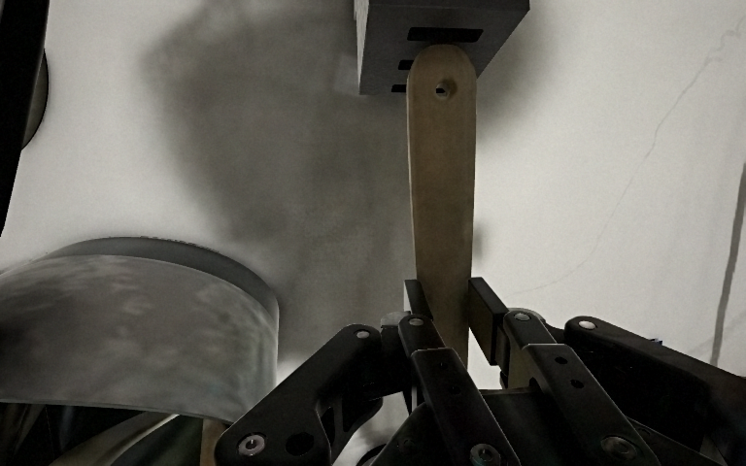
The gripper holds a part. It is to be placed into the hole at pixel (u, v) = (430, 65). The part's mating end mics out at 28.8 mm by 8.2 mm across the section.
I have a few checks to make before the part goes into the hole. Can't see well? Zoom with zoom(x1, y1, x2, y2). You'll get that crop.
zoom(290, 0, 650, 360)
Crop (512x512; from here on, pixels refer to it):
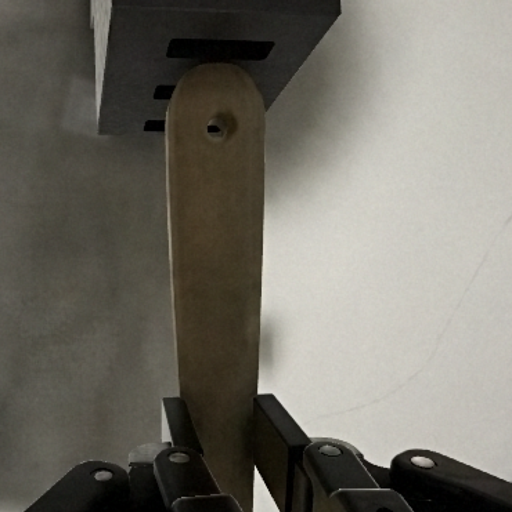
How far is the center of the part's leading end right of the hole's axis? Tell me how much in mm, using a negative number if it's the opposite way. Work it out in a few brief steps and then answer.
Leading end at (214, 66), hole at (199, 93)
Gap along the axis ≈ 0.9 mm
Pushed straight in, it lands at (214, 63)
Its miss has a component of 15.9 px right
Scale that way ≈ 3.3 px/mm
Offset = 15.9 / 3.3 = 4.8 mm
Answer: 4.8
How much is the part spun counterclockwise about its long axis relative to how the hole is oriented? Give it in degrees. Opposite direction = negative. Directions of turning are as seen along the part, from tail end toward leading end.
4
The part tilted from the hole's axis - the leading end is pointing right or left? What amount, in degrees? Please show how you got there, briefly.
Leading end at (214, 66)
50 mm back along its center line: (215, 238)
If it were straight, that would be at (221, 233)
The difference has a component of 5.6 px left
At about 3.44 px/mm, that's 5.6 / 3.44 = 1.6 mm
Its tail end leans asin(1.6 / 50) = 2° that way, so its leading end points right
Answer: Right, 2°
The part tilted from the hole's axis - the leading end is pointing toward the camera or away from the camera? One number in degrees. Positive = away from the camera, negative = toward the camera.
-11
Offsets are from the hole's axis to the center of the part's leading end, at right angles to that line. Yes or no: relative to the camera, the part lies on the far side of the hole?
No
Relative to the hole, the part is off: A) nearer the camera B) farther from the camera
A
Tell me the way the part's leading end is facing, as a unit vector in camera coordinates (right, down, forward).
[-0.03, -0.99, -0.12]
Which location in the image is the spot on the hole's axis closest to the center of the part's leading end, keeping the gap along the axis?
(199, 96)
